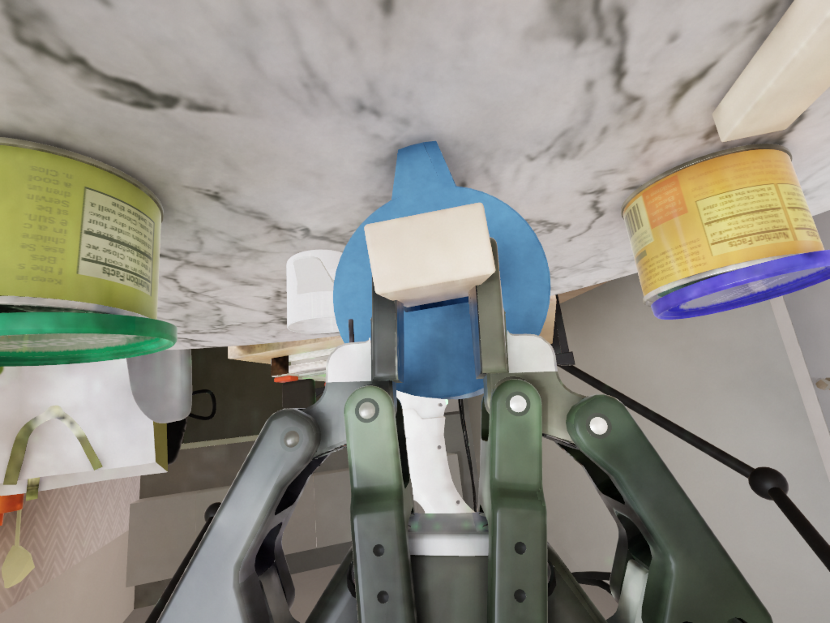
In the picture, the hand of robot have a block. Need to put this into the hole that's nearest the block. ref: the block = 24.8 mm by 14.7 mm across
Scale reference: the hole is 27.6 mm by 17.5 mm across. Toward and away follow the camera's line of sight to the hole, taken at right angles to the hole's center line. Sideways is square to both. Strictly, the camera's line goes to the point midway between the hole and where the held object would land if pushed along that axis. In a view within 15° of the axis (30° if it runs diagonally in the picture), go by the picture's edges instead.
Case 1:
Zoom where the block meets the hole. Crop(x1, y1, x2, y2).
crop(300, 110, 570, 380)
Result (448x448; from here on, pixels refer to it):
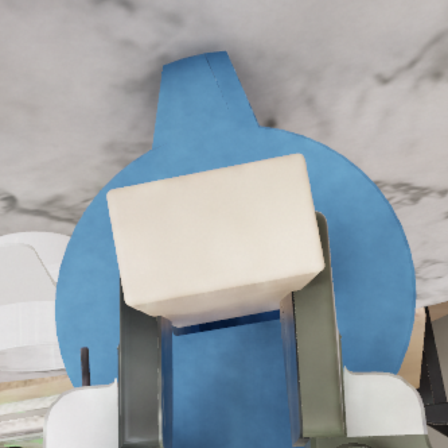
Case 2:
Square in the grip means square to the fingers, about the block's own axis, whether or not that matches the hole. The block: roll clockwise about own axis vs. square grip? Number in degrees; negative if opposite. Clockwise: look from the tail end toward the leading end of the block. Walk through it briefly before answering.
Across its leading end, its midline runs from (170, 297) to (276, 277)
Square in the fingers, that would run from (169, 290) to (276, 284)
So it's rolled about 8° counterclockwise
Answer: -8
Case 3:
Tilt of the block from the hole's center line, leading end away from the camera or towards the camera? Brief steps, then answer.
Leading end at (222, 287)
50 mm back along its center line: (218, 257)
If it were straight, that would be at (174, 200)
The difference has a component of 68.2 px towards the camera
At about 5.77 px/mm, that's 68.2 / 5.77 = 11.8 mm
Its tail end leans asin(11.8 / 50) = 14° that way, so its leading end points away from the camera
Answer: Away
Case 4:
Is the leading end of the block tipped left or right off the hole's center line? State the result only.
Left
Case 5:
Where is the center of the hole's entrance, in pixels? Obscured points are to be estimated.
(225, 291)
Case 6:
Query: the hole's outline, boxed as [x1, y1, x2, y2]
[165, 246, 289, 336]
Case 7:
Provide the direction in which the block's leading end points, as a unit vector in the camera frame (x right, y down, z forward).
[0.06, 0.03, 1.00]
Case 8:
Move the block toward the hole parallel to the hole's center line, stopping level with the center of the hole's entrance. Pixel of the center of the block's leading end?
(225, 291)
